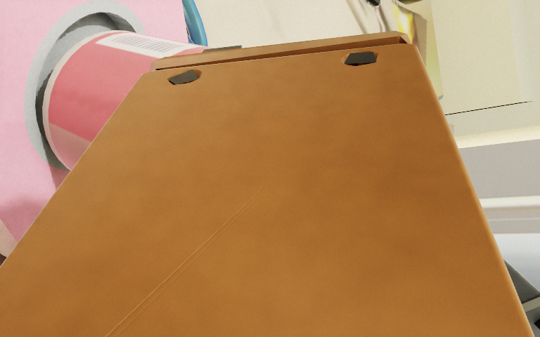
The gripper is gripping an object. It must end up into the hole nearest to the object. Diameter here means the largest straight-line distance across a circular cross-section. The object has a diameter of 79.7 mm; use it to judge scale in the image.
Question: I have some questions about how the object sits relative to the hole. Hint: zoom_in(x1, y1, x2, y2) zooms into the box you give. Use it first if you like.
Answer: zoom_in(0, 0, 310, 310)
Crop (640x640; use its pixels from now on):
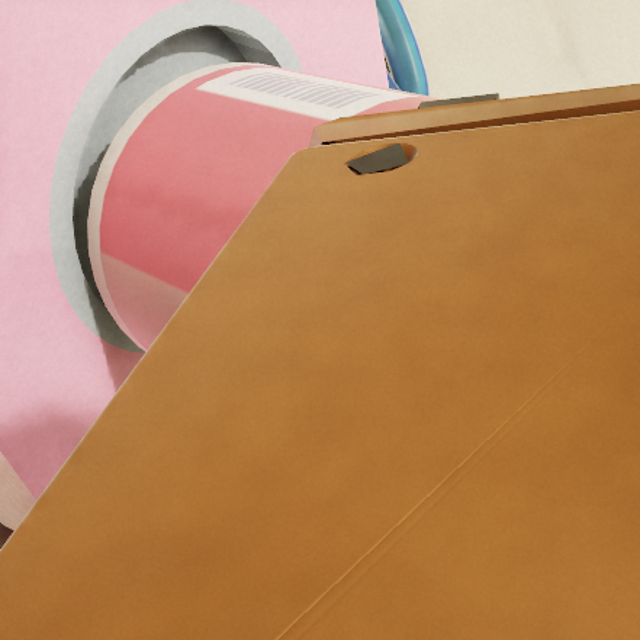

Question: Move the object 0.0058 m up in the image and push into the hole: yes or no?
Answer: No. Swing the object's rear end 20.0° away from the camera, pivoting on its leading end. Then make that move, and slide it straight in.

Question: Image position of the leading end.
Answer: [244, 224]

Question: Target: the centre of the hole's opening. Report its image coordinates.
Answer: [200, 183]

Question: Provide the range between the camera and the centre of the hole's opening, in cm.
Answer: 28.6 cm

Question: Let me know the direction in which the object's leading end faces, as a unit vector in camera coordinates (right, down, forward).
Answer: [-0.74, -0.28, 0.62]

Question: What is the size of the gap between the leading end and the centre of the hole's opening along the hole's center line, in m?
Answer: 0.0171 m

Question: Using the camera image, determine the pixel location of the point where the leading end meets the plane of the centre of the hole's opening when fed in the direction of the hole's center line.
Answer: [192, 204]

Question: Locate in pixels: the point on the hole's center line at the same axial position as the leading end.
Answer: [252, 203]
